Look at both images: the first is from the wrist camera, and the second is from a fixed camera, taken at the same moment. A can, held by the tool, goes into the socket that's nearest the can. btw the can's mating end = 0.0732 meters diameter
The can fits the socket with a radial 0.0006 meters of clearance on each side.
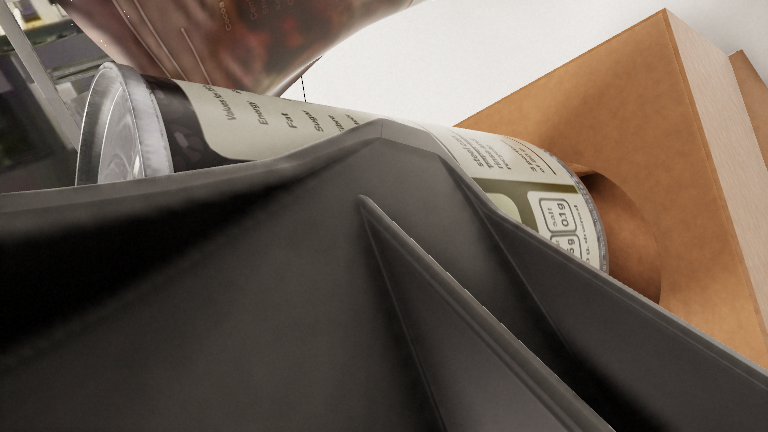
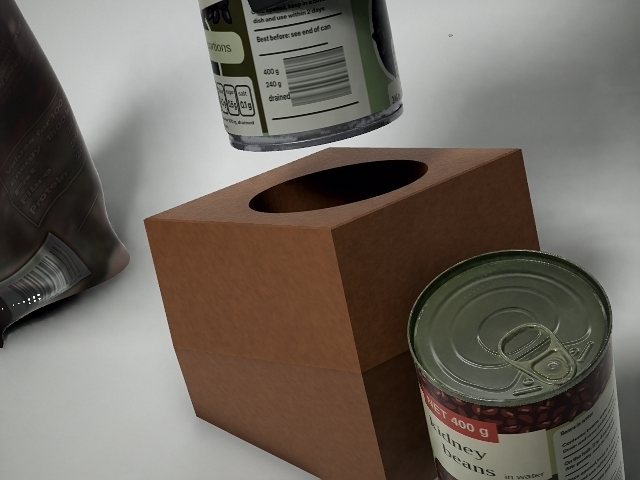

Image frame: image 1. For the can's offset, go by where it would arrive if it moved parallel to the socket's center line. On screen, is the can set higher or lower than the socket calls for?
higher
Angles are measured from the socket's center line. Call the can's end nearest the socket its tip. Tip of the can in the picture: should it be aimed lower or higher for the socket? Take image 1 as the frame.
lower
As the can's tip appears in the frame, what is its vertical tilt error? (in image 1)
Tip tilted up
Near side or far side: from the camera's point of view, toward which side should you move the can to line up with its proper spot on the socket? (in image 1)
Near side
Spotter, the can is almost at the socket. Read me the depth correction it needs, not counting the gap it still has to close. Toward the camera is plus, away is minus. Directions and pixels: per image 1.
+0.7 mm
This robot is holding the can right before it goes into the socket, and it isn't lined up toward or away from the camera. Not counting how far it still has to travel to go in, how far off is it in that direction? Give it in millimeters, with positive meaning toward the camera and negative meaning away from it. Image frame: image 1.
-0.7 mm
